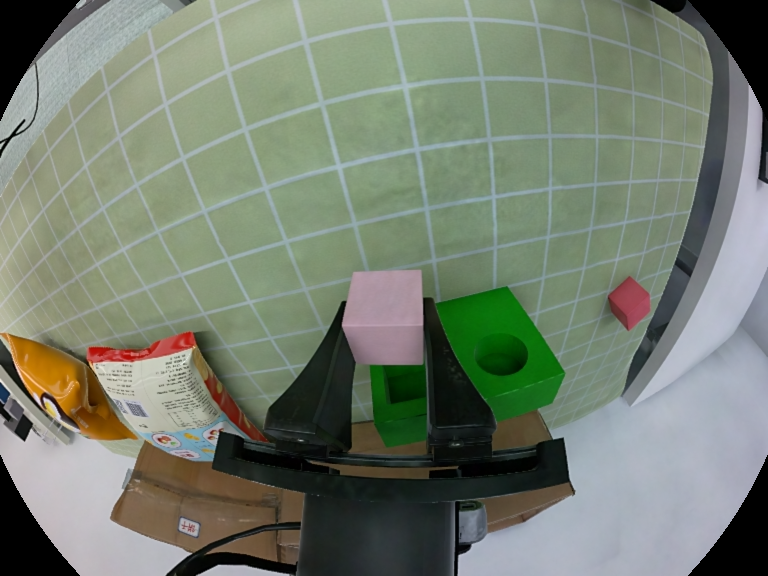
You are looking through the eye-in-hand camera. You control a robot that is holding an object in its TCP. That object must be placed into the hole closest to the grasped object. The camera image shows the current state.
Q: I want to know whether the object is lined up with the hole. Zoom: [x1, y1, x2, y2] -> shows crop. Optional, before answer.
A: [280, 220, 490, 430]
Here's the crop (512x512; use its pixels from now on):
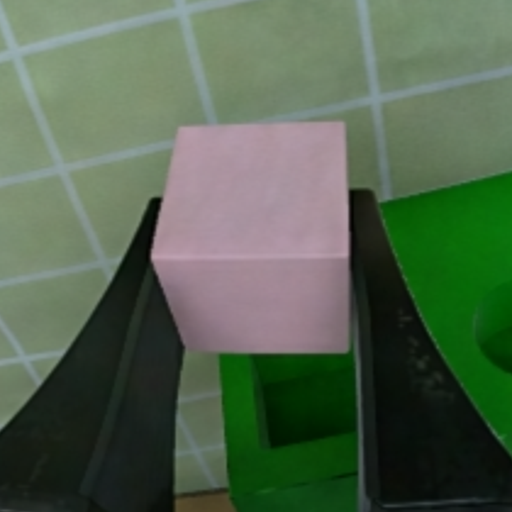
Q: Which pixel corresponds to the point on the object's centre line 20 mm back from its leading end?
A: [262, 232]
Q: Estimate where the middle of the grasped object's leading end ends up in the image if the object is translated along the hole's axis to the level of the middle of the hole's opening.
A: [294, 373]
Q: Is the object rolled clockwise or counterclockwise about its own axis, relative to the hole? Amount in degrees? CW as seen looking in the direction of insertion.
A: 10.9 deg clockwise
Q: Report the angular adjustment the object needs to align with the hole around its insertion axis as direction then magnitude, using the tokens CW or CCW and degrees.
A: CCW 10.9
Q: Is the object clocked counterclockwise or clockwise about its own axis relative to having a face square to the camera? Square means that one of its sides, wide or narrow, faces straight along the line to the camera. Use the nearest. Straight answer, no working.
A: Clockwise
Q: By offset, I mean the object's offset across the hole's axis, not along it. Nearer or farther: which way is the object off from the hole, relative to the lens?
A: Farther
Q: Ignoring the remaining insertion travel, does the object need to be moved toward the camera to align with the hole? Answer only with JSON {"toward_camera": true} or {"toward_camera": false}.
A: {"toward_camera": true}
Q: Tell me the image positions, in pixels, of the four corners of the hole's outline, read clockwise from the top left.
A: [247, 340], [376, 312], [408, 419], [260, 450]
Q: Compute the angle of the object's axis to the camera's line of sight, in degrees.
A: 34.9
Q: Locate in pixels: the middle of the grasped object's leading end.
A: [271, 287]
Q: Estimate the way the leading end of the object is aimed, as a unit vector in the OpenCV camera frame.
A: [0.11, 0.70, 0.71]
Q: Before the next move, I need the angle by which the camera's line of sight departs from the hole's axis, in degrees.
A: 37.0
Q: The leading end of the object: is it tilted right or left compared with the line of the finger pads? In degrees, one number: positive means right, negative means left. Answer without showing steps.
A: 0.0
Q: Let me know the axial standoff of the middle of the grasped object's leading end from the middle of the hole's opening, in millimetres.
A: 32.8
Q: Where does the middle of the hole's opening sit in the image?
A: [322, 378]
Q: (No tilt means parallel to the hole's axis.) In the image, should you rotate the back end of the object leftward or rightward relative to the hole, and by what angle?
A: Leftward, 3.5°
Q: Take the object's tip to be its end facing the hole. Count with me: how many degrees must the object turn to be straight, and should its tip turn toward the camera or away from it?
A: 10.3 degrees, toward the camera.
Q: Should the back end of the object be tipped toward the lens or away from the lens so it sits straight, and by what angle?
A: Away from the lens, 10.3°
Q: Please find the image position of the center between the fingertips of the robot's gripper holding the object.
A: [265, 224]
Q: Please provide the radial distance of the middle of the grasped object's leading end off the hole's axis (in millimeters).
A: 7.8
